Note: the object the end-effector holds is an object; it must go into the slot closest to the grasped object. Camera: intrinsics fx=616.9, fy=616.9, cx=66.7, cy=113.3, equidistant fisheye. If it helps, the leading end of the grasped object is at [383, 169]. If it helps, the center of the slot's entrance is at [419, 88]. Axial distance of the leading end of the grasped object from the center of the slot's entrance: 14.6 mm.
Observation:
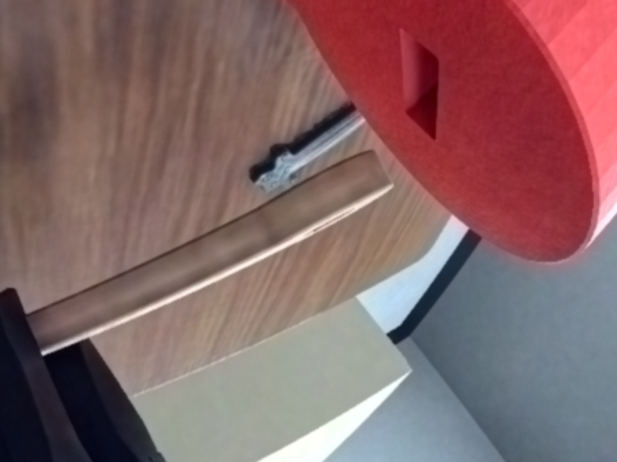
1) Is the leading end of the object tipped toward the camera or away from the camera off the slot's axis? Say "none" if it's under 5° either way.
none
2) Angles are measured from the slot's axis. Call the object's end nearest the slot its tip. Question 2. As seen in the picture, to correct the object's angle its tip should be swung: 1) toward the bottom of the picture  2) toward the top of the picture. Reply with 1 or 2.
2
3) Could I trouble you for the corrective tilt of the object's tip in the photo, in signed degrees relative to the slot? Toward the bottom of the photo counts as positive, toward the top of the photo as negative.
-11°
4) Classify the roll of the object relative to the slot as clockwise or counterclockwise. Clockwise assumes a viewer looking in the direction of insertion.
clockwise
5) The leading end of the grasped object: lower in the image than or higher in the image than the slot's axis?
lower
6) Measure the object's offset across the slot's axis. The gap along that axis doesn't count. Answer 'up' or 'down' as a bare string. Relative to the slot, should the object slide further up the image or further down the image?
up
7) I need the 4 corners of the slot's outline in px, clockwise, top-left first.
[399, 26], [438, 58], [435, 141], [404, 112]
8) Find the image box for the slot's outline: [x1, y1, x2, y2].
[399, 26, 438, 141]
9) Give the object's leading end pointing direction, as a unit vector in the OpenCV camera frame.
[0.87, -0.45, -0.17]
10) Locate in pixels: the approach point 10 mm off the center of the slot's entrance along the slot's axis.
[380, 123]
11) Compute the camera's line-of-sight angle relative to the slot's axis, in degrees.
68°
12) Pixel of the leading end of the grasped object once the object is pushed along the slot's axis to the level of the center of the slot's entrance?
[442, 117]
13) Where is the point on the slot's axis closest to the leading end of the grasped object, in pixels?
[360, 140]
